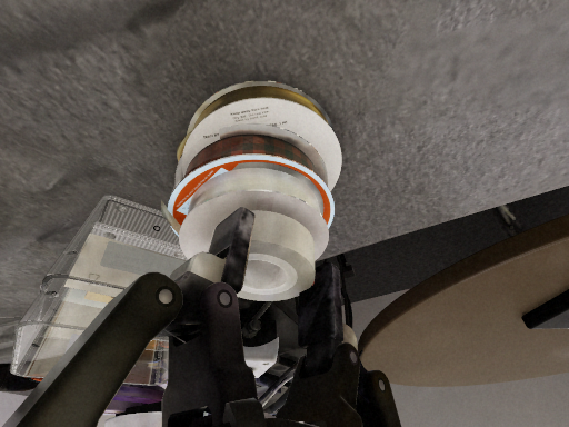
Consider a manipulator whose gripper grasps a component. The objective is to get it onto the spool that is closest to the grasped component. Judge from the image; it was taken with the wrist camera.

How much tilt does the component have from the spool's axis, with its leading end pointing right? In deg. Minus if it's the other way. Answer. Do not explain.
8
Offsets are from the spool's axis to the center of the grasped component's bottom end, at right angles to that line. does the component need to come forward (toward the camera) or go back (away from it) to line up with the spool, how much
back, 8 mm
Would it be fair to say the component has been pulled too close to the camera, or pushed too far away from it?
pulled
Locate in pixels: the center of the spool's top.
[255, 244]
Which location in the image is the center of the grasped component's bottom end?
[263, 245]
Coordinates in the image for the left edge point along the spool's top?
[180, 246]
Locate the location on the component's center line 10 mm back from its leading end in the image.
[261, 261]
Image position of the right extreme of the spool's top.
[328, 241]
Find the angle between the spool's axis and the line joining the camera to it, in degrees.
54
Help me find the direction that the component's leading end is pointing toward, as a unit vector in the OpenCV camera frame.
[0.06, -0.73, 0.68]
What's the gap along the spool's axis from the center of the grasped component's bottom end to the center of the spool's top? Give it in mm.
7 mm
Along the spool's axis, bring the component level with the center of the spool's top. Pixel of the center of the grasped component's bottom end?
[263, 234]
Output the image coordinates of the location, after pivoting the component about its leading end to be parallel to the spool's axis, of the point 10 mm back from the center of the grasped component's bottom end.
[264, 261]
